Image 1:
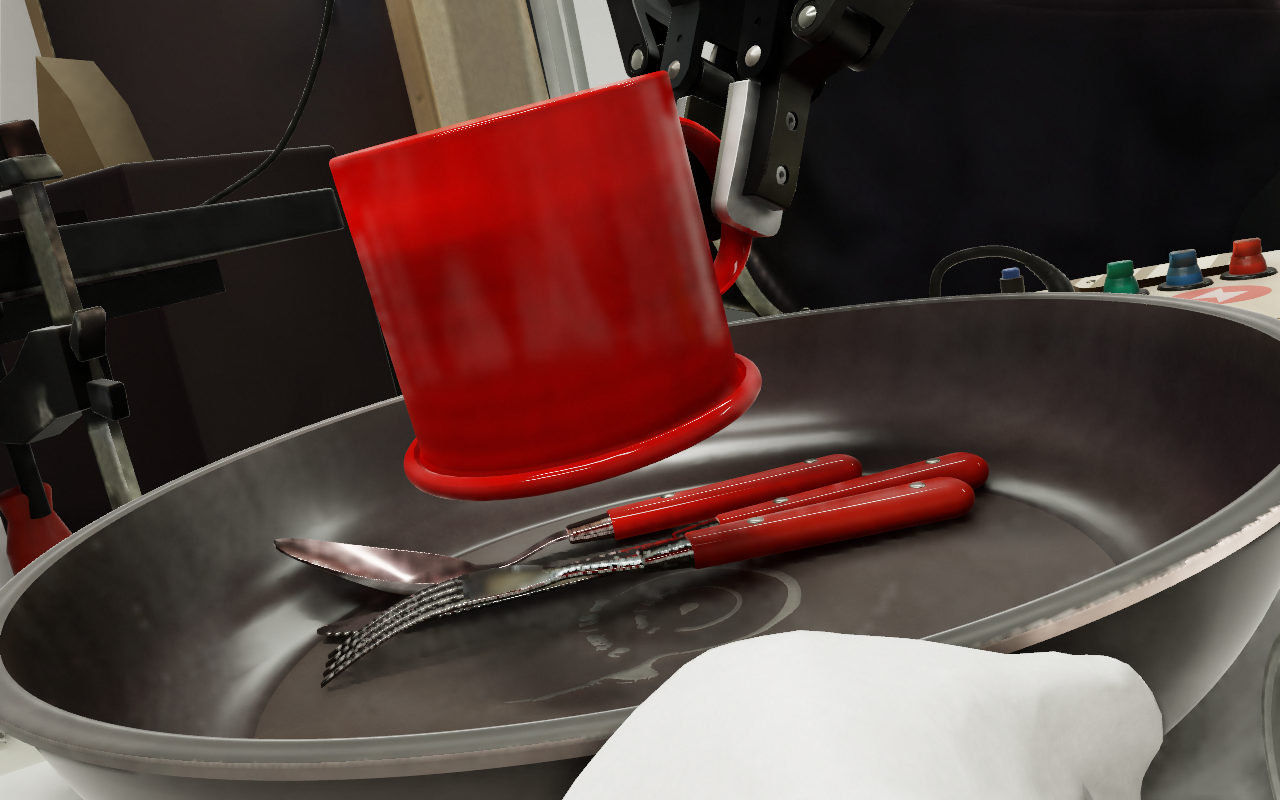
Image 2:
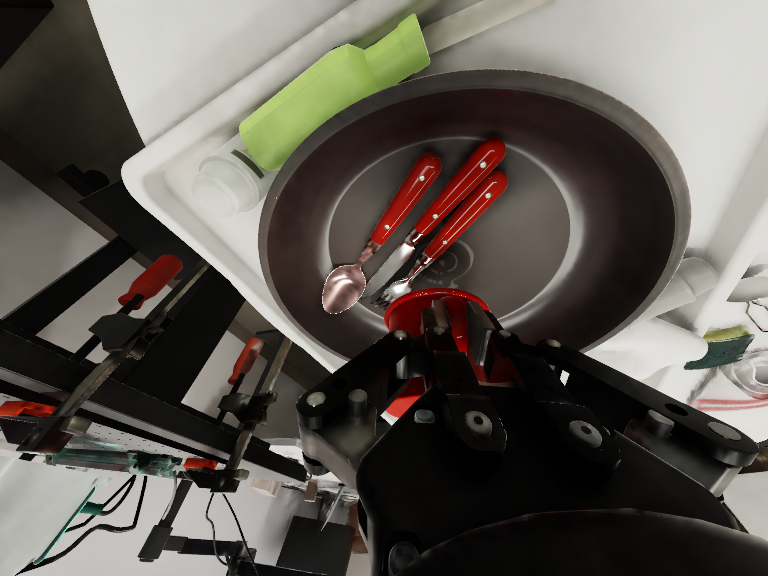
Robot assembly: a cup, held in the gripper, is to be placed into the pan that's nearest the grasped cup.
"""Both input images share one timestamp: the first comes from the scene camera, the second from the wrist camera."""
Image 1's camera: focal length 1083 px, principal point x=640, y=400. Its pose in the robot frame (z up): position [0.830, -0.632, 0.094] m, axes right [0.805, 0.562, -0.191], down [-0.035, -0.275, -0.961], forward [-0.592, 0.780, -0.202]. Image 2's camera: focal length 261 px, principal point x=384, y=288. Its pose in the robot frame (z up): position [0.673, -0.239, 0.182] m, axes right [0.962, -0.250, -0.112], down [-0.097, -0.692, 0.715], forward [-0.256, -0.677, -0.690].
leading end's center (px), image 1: x=586, y=426
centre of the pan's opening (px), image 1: x=638, y=431
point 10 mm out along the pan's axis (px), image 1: x=630, y=394
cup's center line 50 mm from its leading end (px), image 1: x=532, y=235
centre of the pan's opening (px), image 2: x=441, y=303
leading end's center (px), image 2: x=435, y=317
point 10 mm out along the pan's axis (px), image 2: x=441, y=312
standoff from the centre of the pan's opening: 5.4 mm
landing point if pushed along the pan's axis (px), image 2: x=435, y=312
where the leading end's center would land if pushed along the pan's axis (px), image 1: x=590, y=446
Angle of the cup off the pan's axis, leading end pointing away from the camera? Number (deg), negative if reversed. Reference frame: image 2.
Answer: -6
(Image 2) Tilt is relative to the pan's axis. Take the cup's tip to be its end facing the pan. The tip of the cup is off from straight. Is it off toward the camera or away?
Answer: toward
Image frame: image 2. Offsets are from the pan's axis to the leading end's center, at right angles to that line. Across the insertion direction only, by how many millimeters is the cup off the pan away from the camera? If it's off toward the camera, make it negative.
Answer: +13.3 mm
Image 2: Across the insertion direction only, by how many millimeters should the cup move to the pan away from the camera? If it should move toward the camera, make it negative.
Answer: -13.3 mm
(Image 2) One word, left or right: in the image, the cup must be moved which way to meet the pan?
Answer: right
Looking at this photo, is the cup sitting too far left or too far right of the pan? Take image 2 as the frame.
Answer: It's sitting too far left.
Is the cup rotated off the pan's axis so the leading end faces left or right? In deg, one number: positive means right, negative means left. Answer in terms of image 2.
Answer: -1
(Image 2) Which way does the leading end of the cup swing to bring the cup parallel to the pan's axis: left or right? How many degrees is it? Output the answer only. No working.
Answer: right, 1 degree
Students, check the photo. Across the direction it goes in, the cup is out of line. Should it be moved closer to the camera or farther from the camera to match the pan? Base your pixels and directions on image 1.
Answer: Farther
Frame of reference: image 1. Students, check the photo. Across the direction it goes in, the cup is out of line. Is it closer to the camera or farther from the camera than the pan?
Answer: Closer
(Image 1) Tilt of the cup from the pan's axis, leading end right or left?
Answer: right
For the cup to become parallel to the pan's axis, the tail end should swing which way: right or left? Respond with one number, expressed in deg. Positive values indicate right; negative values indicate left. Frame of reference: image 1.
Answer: 4
